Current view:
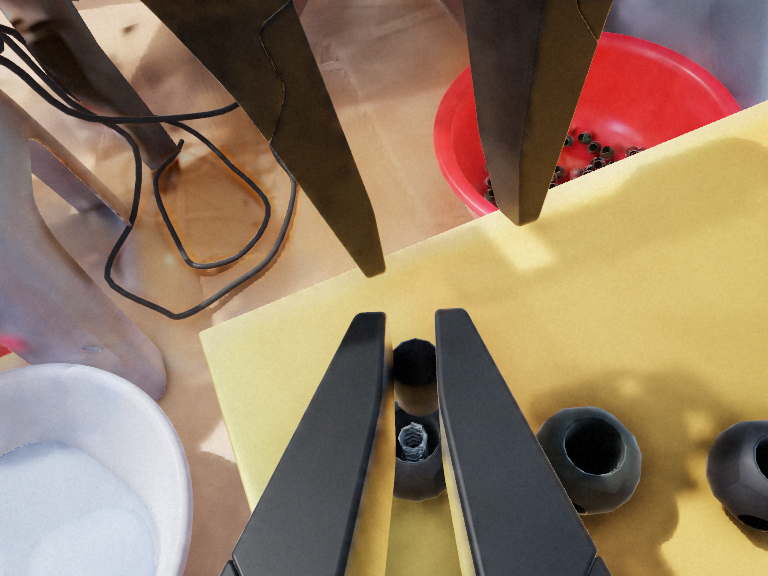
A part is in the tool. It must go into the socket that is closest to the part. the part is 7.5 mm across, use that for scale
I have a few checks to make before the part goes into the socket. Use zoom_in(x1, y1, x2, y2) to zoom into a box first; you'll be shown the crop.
zoom_in(320, 310, 510, 500)
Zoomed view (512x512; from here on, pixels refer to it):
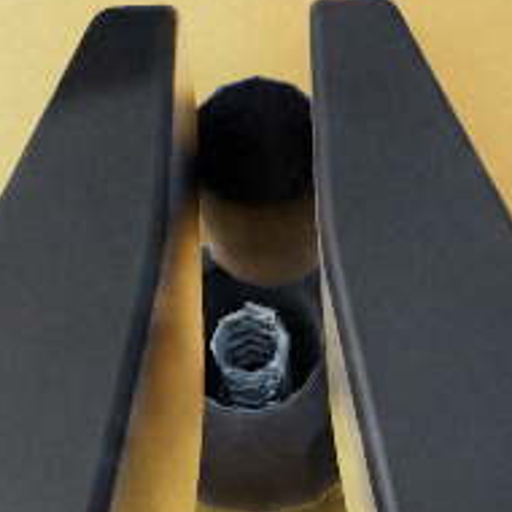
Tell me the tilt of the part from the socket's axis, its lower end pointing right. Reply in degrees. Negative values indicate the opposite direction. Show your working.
Lower end at [269, 227]
10 mm back along its center line: [259, 158]
If it were straight, that would be at [261, 156]
The difference has a component of 2.4 px left
At about 18.66 px/mm, that's 2.4 / 18.66 = 0.1 mm
Its top leans asin(0.1 / 10) = 1° that way, so its lower end points right
So: 1
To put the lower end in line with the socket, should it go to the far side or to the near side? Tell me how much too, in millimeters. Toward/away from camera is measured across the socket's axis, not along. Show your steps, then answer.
Lower end at [269, 227], socket at [248, 335]
Gap along the axis ≈ 8.2 mm
Pushed straight in, it lands at [275, 276]
Its miss has a component of 54.6 px to the far side
Scale that way ≈ 15.48 px/mm
Offset = 54.6 / 15.48 = 3.5 mm
So: 3.5 mm to the near side
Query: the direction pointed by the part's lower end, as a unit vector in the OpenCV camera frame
[0.10, 0.52, 0.85]
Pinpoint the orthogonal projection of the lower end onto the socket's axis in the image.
[240, 289]
